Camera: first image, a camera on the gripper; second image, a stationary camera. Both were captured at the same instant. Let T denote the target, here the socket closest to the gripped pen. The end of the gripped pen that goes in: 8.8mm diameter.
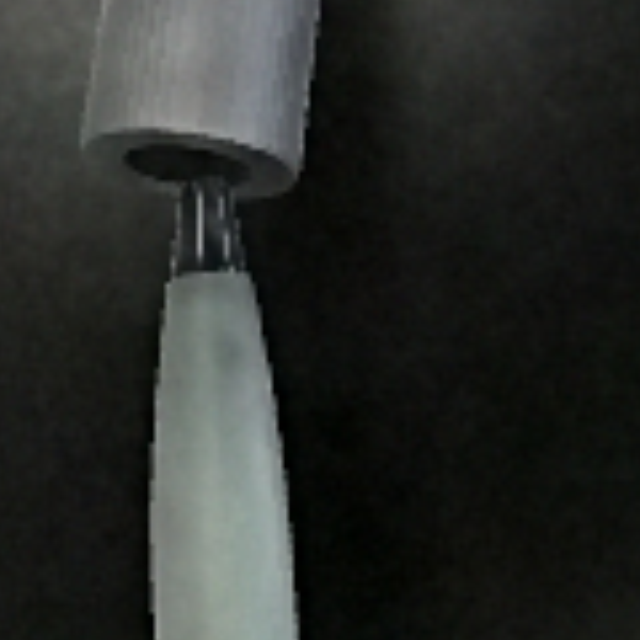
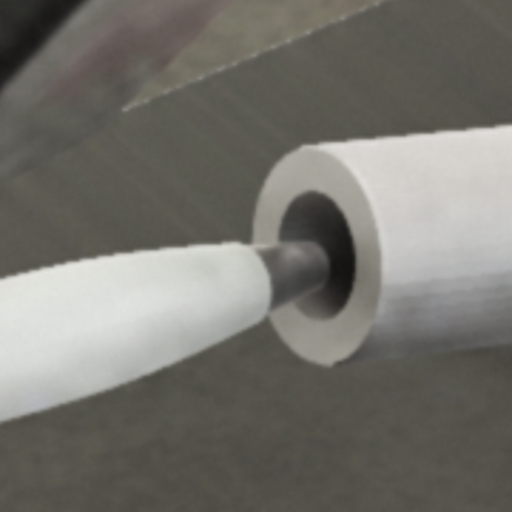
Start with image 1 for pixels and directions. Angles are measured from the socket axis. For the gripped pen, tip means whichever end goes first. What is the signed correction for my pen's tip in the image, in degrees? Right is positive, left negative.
10.1°

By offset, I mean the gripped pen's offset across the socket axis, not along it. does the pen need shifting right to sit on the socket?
no
